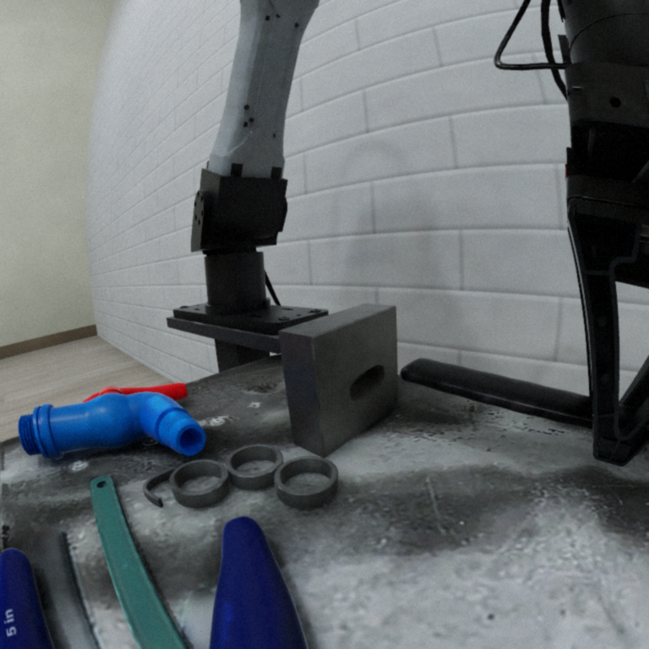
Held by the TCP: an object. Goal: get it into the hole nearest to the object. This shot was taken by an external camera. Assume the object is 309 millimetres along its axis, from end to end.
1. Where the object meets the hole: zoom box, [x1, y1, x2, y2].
[340, 240, 590, 490]
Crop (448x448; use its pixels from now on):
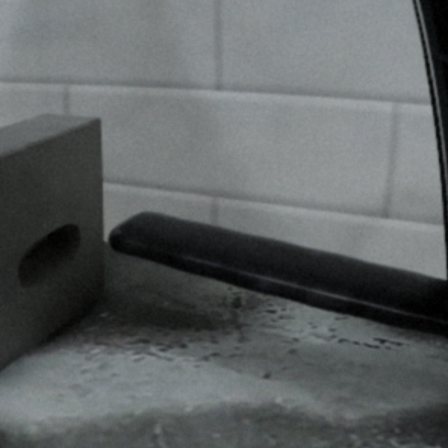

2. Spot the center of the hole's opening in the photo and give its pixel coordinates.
(51, 254)

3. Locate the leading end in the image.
(122, 227)

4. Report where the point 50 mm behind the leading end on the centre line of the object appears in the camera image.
(329, 279)

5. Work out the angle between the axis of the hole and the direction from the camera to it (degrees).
57°

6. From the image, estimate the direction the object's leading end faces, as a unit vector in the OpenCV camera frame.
[-0.75, -0.17, 0.64]

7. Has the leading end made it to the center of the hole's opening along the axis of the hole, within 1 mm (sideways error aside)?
no

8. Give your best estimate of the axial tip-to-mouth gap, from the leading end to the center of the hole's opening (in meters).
0.0148 m

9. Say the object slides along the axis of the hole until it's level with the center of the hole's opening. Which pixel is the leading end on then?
(71, 217)

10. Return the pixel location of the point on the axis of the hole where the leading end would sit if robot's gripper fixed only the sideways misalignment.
(103, 267)

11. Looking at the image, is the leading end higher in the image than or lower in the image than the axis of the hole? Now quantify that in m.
higher, 0.0101 m

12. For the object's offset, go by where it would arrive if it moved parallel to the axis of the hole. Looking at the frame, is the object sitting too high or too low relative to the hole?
Too high

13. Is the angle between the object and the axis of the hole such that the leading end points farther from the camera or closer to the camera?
closer

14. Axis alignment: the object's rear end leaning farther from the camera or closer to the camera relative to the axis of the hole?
farther

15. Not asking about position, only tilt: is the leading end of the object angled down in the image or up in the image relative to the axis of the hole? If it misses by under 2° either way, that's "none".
up

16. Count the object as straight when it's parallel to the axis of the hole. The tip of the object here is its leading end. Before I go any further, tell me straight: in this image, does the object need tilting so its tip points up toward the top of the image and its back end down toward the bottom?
No

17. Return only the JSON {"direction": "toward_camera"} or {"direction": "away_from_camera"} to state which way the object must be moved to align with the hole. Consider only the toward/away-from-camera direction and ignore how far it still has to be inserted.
{"direction": "toward_camera"}
